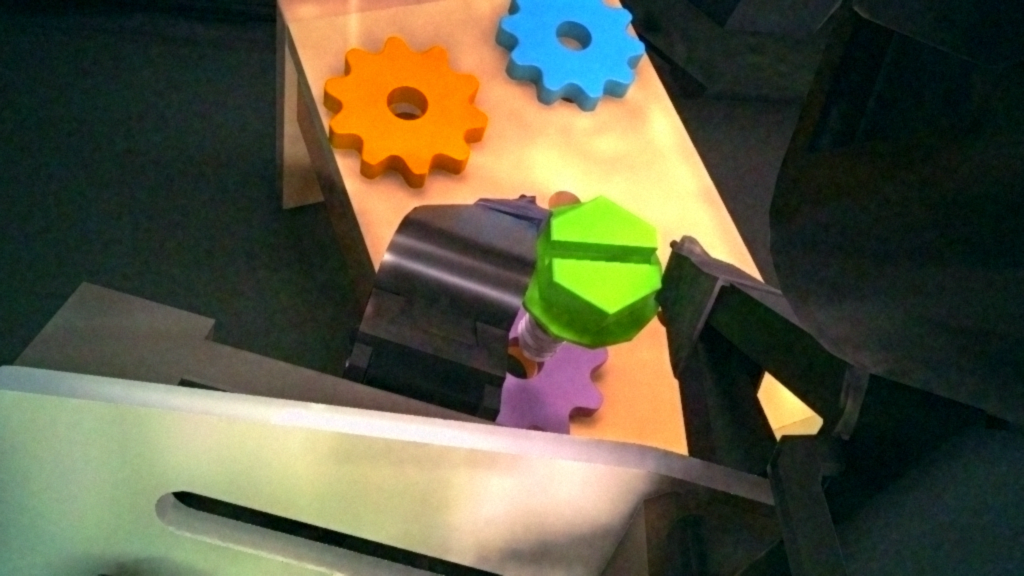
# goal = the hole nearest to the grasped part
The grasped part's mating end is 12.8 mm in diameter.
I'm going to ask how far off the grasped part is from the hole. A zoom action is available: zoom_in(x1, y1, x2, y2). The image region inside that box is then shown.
zoom_in(410, 260, 650, 500)
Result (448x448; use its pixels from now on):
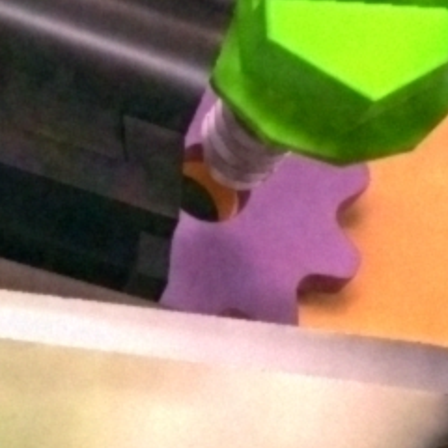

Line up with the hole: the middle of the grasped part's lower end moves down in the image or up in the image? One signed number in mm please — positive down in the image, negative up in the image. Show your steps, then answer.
Bottom at (237, 154), hole at (209, 181)
Gap along the axis ≈ 23.7 mm
Pushed straight in, it lands at (200, 210)
Its miss has a component of 29.5 px down in the image
Scale that way ≈ 5.97 px/mm
Offset = 29.5 / 5.97 = 4.9 mm
=> -4.9

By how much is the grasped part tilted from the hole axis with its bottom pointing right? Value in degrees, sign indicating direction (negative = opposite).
-1

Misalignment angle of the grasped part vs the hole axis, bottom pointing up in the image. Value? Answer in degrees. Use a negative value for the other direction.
+4
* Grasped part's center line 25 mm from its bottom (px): (285, 94)
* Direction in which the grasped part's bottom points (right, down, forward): [-0.23, 0.36, 0.90]
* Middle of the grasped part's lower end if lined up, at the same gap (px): (246, 123)
